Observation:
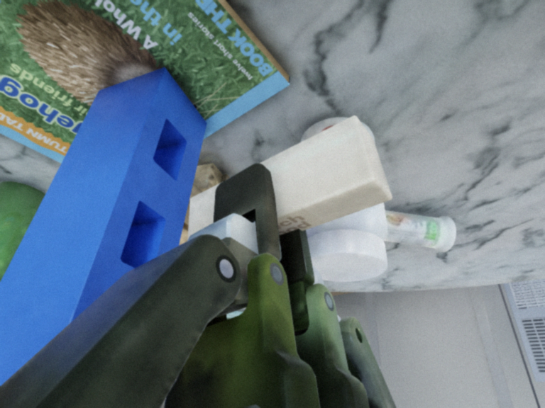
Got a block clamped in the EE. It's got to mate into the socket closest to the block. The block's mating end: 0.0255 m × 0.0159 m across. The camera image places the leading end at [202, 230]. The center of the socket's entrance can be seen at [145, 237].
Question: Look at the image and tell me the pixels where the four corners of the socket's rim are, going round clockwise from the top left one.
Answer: [139, 199], [166, 219], [151, 276], [119, 260]

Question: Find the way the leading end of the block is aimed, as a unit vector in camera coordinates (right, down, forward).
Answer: [-0.80, 0.37, 0.48]

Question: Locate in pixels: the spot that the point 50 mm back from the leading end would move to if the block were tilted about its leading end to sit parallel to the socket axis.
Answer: [319, 214]

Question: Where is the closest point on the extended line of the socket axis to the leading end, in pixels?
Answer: [201, 230]

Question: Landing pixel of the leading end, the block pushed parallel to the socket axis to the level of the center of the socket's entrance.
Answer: [145, 237]

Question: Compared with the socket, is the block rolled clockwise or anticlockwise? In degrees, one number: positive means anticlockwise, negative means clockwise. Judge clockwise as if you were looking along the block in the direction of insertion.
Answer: 4

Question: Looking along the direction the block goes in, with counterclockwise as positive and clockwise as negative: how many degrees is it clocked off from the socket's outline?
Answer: 4°

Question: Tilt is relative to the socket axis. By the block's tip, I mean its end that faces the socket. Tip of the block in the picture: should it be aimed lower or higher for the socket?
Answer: higher

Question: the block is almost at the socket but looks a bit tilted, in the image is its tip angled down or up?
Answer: its tip is angled down.

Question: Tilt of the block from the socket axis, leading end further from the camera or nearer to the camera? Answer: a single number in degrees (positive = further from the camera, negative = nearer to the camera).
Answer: 11

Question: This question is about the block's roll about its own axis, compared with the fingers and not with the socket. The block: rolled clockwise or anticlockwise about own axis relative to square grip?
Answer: Anticlockwise
